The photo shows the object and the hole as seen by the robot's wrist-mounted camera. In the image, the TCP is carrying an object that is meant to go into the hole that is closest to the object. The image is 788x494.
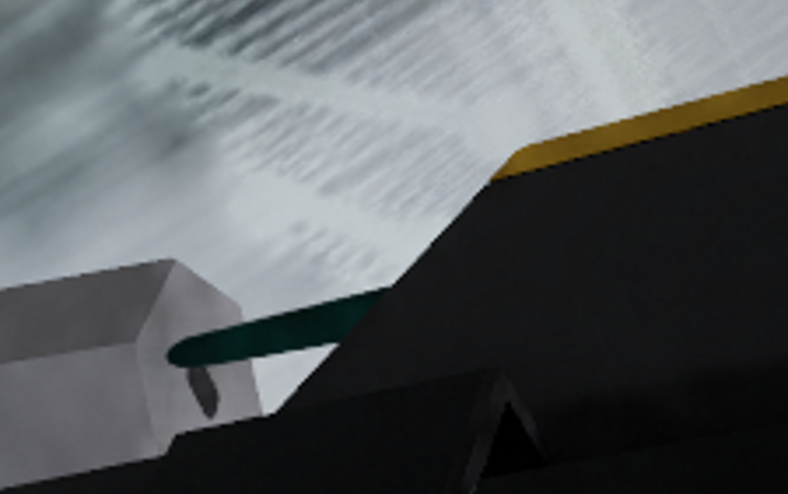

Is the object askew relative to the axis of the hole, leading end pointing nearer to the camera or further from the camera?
further
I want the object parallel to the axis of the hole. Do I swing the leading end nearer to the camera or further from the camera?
nearer
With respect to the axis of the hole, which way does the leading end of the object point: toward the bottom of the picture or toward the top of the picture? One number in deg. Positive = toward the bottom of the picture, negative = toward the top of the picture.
+2
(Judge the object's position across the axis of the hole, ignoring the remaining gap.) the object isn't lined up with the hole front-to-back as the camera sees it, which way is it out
forward, toward the camera
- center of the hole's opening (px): (203, 386)
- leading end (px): (171, 357)
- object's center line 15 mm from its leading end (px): (287, 331)
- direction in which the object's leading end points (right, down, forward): [-0.82, 0.21, 0.53]
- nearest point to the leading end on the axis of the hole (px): (211, 385)
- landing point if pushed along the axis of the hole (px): (163, 358)
